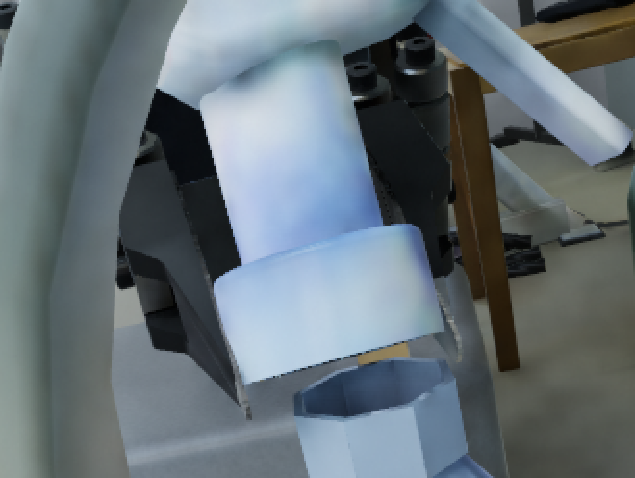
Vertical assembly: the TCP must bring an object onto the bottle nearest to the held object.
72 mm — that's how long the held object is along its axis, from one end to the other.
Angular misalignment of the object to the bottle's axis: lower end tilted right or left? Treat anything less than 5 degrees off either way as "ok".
ok
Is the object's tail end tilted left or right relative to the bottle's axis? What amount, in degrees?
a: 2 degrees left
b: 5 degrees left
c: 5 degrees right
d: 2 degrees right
a
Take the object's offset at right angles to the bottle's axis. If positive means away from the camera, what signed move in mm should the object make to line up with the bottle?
+2.7 mm
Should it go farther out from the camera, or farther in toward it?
Farther out from the camera, 2.7 mm.
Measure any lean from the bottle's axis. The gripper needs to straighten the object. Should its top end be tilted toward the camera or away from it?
toward
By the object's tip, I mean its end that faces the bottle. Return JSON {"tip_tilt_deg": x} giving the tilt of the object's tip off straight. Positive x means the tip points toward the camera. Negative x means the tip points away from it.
{"tip_tilt_deg": 17}
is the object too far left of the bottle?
yes
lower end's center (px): x=341, y=358
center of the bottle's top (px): x=371, y=387
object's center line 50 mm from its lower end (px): x=254, y=19
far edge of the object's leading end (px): x=343, y=359
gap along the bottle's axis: 6.4 mm
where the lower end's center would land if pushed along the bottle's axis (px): x=350, y=398
